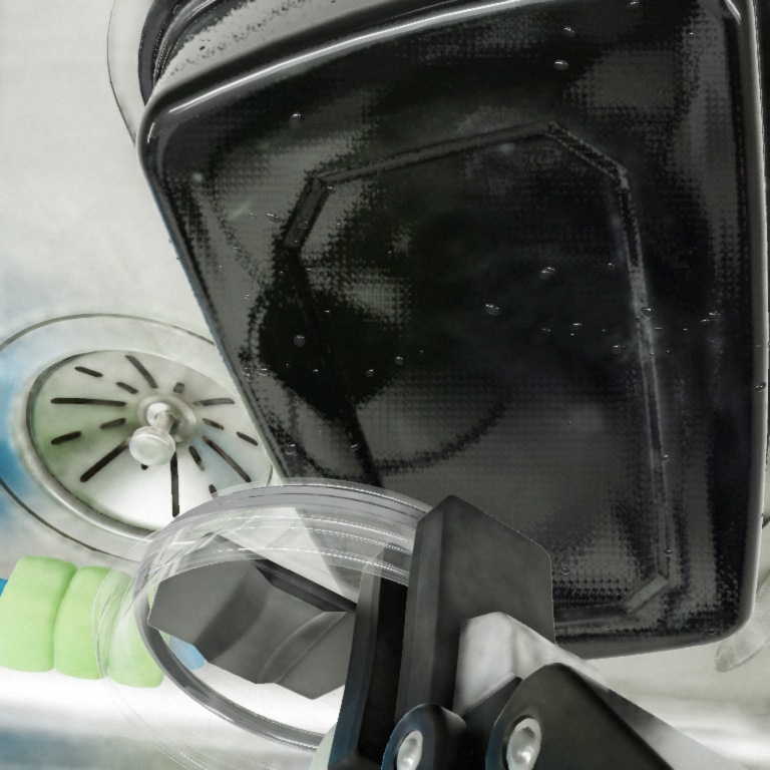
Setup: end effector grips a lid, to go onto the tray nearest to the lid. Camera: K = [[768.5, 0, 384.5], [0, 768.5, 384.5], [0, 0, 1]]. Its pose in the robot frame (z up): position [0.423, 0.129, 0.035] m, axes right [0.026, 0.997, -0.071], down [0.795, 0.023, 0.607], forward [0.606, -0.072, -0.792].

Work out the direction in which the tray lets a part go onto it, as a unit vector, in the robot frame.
[0.00, 0.00, -1.00]

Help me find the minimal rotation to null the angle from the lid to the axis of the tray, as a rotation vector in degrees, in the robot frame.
[-4, 2, 0]

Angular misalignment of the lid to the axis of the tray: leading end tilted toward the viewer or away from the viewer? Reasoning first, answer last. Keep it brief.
If it were straight, the lid would be seen about 55° from end-on
It's seen about 54° from end-on
Its tail end leans 55 - 54 = 1° toward the viewer, so its leading end points away from the viewer
Final answer: Away

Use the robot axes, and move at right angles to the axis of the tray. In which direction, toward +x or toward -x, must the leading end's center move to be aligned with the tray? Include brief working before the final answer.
Move to the right ≈ 34.4 mm, along [0.02, 1.00, 0.00]
Move away from the viewer ≈ -18.6 mm, along [1.00, -0.02, 0.00]
x: 34.4 × 0.02 + -18.6 × 1.0 = -17.9 mm
Final answer: -x

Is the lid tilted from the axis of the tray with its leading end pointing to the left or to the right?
Right

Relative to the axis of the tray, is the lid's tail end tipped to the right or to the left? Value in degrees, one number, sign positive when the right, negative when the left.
-4

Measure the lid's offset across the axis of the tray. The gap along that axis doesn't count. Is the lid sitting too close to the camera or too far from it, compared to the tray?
Too far

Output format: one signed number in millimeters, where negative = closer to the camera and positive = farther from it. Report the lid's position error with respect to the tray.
18.6

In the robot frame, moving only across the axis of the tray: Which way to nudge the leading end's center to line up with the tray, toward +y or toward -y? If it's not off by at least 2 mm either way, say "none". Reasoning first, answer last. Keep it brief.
Move to the right ≈ 34.4 mm, along [0.02, 1.00, 0.00]
Move away from the viewer ≈ -18.6 mm, along [1.00, -0.02, 0.00]
y: 34.4 × 1.0 + -18.6 × -0.02 = 34.8 mm
Final answer: +y

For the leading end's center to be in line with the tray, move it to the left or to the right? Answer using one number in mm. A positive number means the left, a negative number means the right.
-34.4

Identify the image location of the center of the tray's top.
(505, 439)

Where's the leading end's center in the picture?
(337, 622)

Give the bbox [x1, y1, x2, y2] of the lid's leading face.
[146, 475, 537, 731]

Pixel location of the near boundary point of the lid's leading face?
(328, 476)

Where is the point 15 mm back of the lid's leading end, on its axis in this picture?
(322, 688)

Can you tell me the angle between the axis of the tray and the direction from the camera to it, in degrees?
41°

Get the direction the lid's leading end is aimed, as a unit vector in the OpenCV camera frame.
[0.14, -0.58, 0.80]

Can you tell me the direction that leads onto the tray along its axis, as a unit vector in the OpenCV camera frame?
[0.07, -0.61, 0.79]

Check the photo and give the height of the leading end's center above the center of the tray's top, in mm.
37.4 mm

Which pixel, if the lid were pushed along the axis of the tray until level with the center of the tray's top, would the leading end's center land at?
(356, 490)

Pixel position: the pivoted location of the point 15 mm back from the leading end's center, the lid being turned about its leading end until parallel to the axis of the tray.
(328, 689)

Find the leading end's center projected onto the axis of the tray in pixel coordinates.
(516, 571)

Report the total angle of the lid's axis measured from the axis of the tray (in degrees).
4°

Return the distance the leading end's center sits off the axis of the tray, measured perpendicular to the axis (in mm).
39.1 mm
